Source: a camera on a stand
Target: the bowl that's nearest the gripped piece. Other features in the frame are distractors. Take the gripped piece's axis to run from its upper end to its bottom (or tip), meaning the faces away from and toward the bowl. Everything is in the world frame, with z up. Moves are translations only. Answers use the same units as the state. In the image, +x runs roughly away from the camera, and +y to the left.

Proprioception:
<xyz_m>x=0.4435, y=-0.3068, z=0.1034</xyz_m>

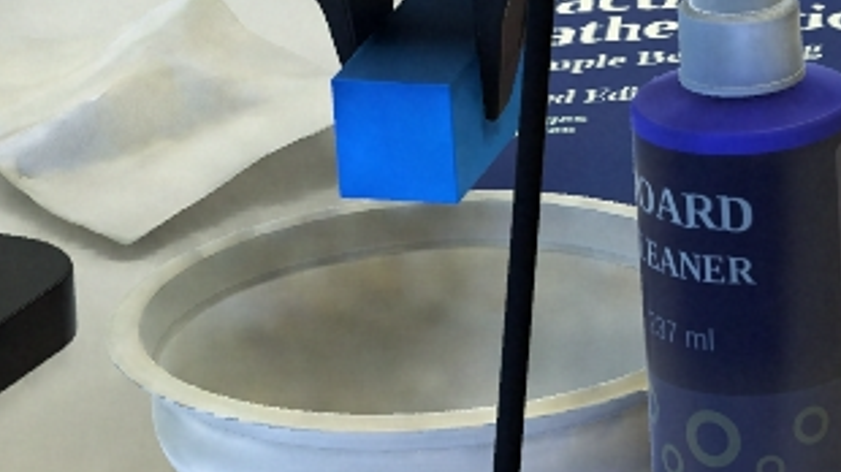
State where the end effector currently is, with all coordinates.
x=0.4435, y=-0.3068, z=0.1034
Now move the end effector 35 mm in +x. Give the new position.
x=0.4785, y=-0.3068, z=0.1034
